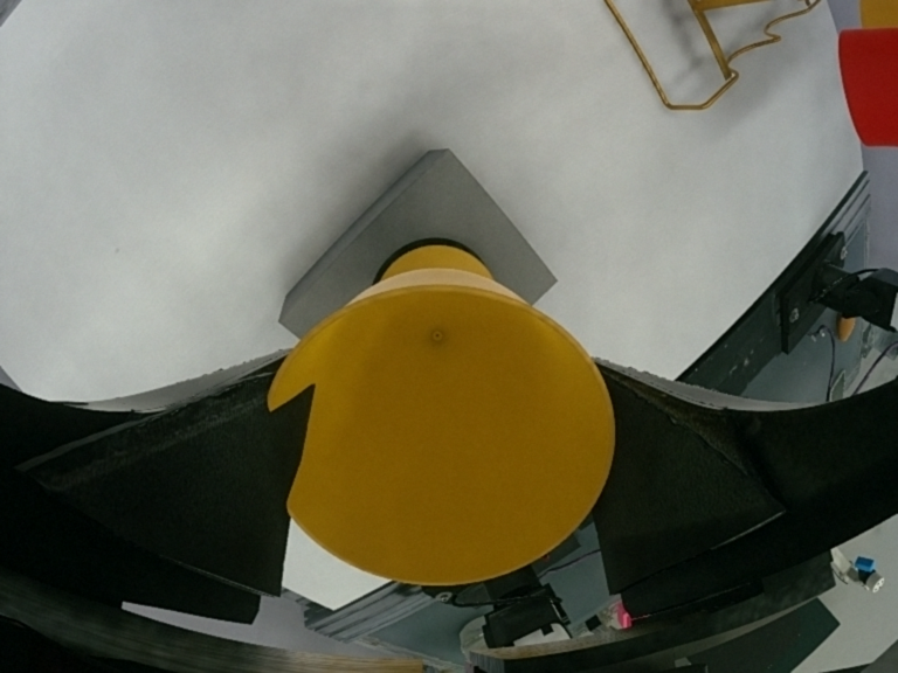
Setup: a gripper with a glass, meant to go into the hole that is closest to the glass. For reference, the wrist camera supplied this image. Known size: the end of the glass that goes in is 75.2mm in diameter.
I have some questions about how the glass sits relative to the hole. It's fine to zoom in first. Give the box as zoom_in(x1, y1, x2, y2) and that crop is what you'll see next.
zoom_in(240, 140, 730, 630)
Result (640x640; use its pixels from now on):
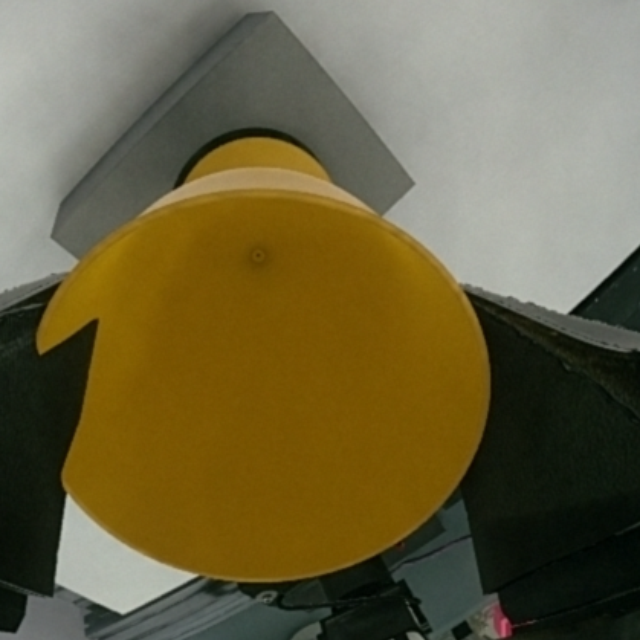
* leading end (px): [258, 219]
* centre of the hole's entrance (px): [252, 208]
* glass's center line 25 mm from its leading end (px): [258, 232]
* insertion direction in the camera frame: [-0.27, -0.40, 0.88]
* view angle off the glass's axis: 12°
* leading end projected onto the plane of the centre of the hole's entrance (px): [250, 209]
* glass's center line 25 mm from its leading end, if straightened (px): [272, 240]

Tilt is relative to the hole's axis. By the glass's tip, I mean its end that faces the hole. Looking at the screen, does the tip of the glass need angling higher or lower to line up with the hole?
Higher

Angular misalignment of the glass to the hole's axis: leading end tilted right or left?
right

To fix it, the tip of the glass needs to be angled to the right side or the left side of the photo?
It needs to be angled to the left side.
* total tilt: 16°
